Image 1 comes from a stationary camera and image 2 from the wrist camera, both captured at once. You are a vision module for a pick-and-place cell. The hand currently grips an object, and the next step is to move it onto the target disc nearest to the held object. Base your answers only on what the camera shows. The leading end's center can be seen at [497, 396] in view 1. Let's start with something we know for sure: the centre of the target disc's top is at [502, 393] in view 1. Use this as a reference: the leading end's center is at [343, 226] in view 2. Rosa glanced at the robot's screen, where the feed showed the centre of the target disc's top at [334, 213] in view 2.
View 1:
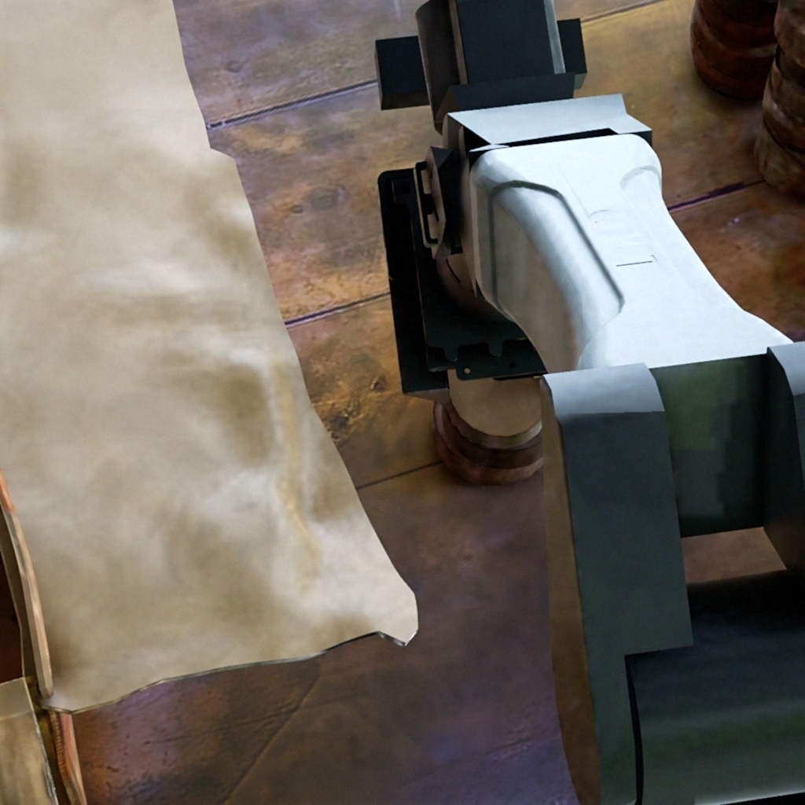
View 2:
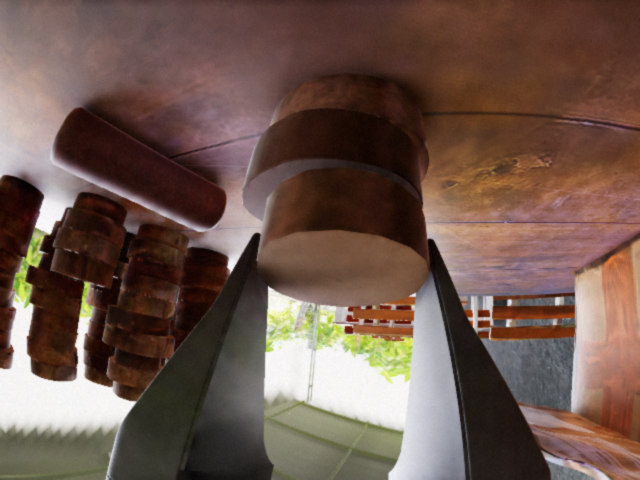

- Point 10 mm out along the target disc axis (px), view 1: [504, 382]
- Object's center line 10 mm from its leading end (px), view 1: [498, 388]
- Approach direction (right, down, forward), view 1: [-0.02, 0.53, 0.85]
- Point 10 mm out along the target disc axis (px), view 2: [332, 240]
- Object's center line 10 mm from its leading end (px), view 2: [342, 254]
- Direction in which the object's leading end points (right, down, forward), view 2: [0.08, -0.87, 0.48]
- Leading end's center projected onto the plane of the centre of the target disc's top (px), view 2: [345, 207]
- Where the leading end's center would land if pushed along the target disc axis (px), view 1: [497, 403]

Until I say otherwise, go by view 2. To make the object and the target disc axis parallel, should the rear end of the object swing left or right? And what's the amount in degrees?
1 degree left

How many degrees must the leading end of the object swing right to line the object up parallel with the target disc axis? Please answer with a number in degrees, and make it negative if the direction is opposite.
+1

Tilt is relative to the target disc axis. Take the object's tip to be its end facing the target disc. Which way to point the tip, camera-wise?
Toward the camera.

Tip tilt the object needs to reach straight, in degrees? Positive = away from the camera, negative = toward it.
-10°

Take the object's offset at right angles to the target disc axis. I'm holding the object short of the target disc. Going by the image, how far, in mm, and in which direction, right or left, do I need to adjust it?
3.4 mm, left

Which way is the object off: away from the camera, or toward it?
toward
